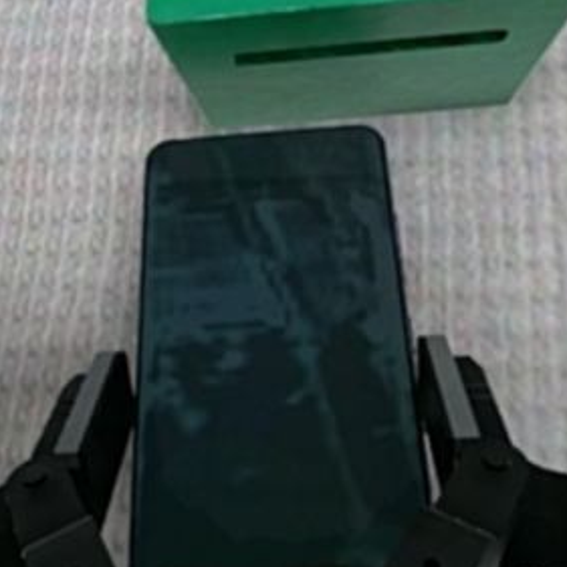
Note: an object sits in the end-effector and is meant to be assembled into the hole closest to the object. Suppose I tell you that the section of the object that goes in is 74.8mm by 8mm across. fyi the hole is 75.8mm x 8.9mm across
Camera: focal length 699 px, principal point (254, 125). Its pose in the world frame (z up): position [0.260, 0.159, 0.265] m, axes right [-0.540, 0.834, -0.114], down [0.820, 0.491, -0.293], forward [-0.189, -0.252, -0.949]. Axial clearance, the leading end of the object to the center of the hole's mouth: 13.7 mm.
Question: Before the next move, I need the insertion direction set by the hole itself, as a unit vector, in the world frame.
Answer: [-0.81, -0.59, 0.00]

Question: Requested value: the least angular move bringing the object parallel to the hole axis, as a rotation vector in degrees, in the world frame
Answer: [-6, 8, 0]

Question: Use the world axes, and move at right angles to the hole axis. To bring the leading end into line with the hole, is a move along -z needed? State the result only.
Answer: No

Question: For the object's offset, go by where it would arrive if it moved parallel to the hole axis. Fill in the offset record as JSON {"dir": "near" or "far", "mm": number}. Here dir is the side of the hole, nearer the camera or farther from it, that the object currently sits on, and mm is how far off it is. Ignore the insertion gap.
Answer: {"dir": "far", "mm": 28.5}

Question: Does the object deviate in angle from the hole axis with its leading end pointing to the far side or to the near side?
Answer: Far side

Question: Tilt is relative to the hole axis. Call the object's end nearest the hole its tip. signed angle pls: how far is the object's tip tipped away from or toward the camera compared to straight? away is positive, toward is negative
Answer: +10.0°
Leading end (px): (263, 133)
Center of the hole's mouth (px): (367, 48)
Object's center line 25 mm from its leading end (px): (266, 208)
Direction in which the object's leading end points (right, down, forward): [-0.03, -0.89, 0.46]
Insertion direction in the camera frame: [-0.05, -0.95, 0.30]
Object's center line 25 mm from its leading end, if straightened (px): (268, 212)
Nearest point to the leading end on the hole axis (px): (372, 94)
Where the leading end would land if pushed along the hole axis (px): (261, 92)
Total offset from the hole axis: 43.2 mm
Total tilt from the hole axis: 10.0°
